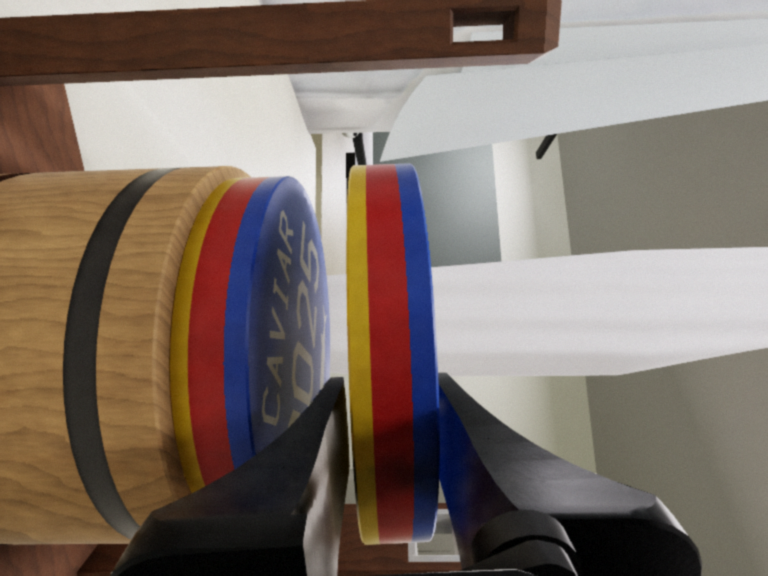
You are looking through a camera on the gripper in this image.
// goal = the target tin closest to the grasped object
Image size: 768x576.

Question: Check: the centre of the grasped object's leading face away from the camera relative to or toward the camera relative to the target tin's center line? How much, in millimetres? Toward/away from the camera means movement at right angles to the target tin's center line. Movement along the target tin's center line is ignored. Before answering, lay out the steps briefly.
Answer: Leading end at (360, 344), target tin at (304, 342)
Gap along the axis ≈ 23.1 mm
Pushed straight on, it lands at (299, 345)
Its miss has a component of 5.6 px toward the camera
Scale that way ≈ 0.59 px/mm
Offset = 5.6 / 0.59 = 9.5 mm
So: 9.5 mm toward
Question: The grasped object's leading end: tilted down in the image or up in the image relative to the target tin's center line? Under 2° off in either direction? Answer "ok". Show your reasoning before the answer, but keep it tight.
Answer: Leading end at (360, 344)
20 mm back along its center line: (414, 342)
If it were straight, that would be at (414, 342)
The difference has a component of 0.9 px up in the image
At about 2.71 px/mm, that's 0.9 / 2.71 = 0.3 mm
Its rear end leans asin(0.3 / 20) = 1° that way, so its leading end points down in the image
So: ok
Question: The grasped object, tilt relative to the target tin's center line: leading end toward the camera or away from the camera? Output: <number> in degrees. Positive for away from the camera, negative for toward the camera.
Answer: -2
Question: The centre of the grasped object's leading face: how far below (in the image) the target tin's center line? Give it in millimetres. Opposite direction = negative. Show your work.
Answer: Leading end at (360, 344), target tin at (304, 342)
Gap along the axis ≈ 23.1 mm
Pushed straight on, it lands at (299, 345)
Its miss has a component of 2.8 px down in the image
Scale that way ≈ 2.62 px/mm
Offset = 2.8 / 2.62 = 1.1 mm
So: 1.1
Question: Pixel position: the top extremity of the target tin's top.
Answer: (304, 186)
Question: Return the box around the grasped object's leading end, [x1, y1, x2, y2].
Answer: [346, 166, 368, 543]
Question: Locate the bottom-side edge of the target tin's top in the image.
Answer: (304, 514)
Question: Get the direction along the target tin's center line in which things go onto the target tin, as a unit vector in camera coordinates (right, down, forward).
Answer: [-1.00, 0.03, 0.03]
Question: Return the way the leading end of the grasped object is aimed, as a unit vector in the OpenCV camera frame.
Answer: [-1.00, 0.04, -0.01]
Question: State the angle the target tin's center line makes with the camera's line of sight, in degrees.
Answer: 78
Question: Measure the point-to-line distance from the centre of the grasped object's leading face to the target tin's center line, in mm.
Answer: 9.6
